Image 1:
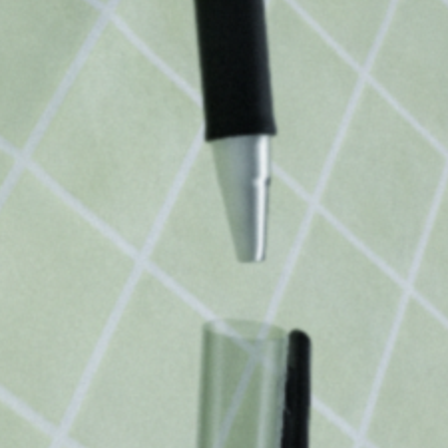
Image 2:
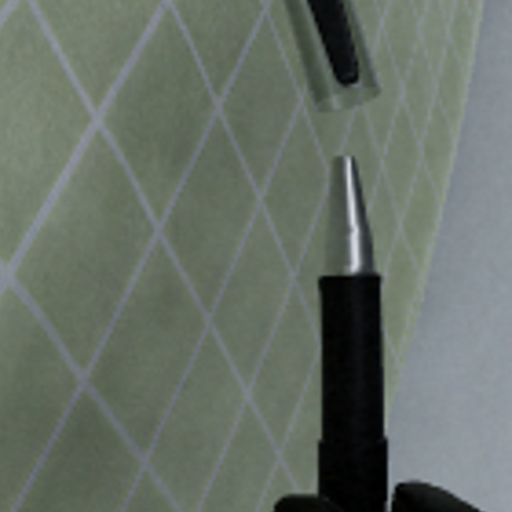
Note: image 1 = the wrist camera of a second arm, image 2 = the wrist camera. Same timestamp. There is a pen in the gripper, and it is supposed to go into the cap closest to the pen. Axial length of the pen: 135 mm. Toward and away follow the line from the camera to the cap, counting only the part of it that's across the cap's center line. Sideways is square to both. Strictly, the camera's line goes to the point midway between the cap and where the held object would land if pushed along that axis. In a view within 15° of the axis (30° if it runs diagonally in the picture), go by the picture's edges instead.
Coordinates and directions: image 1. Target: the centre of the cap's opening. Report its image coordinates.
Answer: (244, 329)

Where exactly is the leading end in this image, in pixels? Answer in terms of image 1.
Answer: (251, 262)

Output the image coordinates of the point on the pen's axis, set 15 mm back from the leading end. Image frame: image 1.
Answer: (241, 141)

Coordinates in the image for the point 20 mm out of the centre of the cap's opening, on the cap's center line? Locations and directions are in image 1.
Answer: (254, 165)

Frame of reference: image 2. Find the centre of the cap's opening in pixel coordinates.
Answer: (347, 99)

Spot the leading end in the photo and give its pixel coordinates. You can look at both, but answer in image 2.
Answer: (343, 157)

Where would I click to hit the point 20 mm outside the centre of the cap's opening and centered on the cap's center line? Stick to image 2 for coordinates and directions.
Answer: (385, 244)

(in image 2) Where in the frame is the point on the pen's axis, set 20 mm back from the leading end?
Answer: (350, 311)

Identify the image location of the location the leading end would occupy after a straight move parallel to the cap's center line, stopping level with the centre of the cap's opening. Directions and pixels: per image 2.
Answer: (328, 101)

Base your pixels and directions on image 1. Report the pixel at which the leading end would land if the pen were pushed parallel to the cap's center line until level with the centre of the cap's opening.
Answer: (247, 323)

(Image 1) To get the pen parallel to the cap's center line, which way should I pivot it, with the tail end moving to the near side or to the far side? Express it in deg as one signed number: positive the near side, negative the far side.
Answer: 8.1

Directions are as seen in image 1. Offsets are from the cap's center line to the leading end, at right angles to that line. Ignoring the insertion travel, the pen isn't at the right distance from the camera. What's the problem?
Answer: It's too far from the camera.

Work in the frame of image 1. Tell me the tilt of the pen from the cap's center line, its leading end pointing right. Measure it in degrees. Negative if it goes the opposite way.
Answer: 7.9

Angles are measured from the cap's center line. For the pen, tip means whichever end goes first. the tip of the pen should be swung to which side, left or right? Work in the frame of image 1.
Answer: left

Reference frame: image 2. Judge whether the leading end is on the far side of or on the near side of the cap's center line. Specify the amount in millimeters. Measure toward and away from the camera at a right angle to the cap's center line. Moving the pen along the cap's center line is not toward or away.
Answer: 1.9 mm to the near side

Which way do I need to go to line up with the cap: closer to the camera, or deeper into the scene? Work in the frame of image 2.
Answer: Deeper into the scene.
